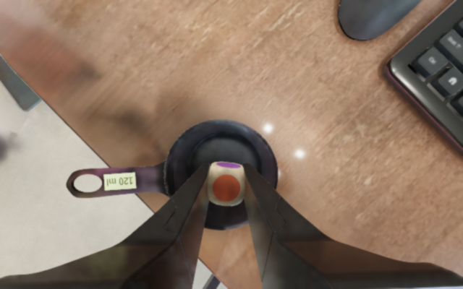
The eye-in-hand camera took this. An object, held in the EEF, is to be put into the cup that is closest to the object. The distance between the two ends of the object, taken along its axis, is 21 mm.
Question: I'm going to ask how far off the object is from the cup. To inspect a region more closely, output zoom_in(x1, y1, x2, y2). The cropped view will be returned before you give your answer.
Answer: zoom_in(140, 39, 390, 289)
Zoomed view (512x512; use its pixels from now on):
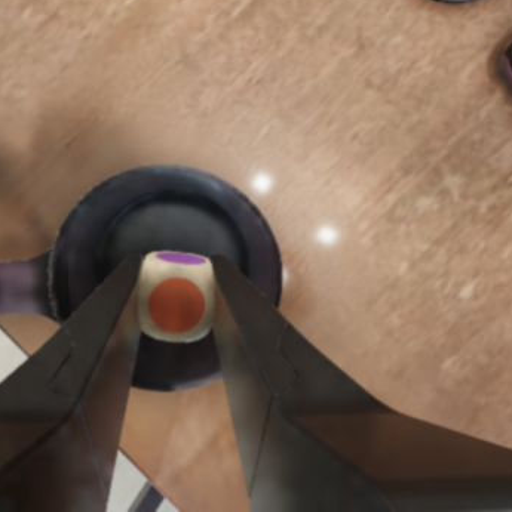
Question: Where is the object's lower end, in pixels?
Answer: (176, 282)
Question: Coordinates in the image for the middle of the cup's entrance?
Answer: (164, 278)
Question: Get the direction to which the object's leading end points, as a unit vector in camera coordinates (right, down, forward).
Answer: [-0.03, -0.07, 1.00]
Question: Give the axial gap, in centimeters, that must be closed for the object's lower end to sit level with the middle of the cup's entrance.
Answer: Hard to tell from nearly end-on: roughly 0 to 1.2 cm. A side view would settle it.
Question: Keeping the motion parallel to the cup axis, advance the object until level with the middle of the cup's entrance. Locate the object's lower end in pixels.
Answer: (178, 278)
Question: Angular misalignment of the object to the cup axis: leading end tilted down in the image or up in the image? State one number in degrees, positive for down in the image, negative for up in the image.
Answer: -4
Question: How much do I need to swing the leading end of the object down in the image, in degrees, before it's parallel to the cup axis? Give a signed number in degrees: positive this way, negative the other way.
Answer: 4
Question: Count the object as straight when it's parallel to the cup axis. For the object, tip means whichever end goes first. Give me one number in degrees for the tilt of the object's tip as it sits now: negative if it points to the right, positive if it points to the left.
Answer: +3°
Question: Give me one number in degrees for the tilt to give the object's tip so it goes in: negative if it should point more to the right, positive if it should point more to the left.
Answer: -3°
